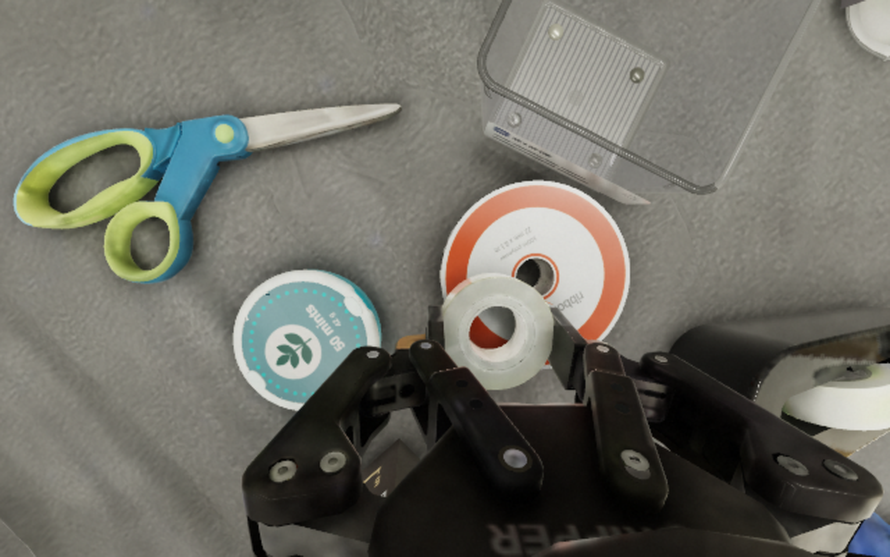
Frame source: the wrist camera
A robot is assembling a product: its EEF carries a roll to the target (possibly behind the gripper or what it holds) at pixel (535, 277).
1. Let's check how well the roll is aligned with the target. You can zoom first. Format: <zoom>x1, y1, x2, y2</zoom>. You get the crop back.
<zoom>280, 87, 750, 557</zoom>
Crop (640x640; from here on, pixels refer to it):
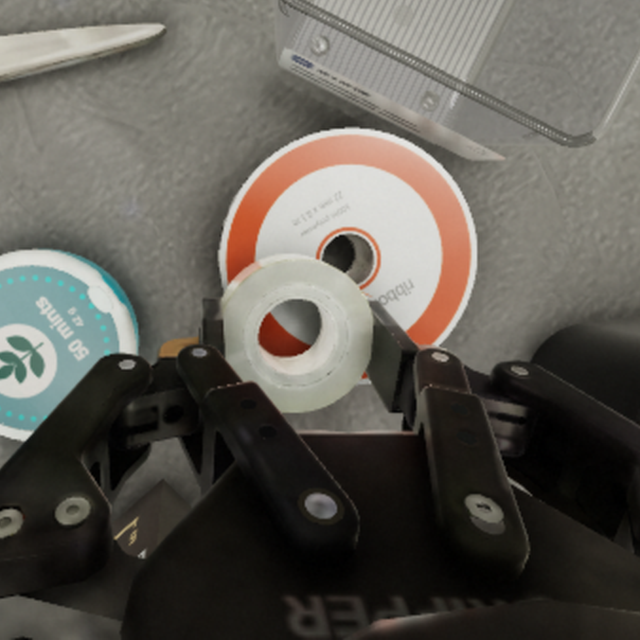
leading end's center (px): (291, 321)
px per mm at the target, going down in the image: 2.6
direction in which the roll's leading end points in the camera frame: [-0.04, -0.11, 0.99]
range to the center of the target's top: 18.4 cm
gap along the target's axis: 4.9 mm
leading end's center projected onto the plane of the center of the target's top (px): (289, 318)

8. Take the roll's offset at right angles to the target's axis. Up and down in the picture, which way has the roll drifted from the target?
Down

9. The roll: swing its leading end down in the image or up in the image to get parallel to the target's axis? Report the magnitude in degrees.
1 deg down

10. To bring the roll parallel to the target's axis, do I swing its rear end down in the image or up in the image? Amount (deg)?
1 deg up
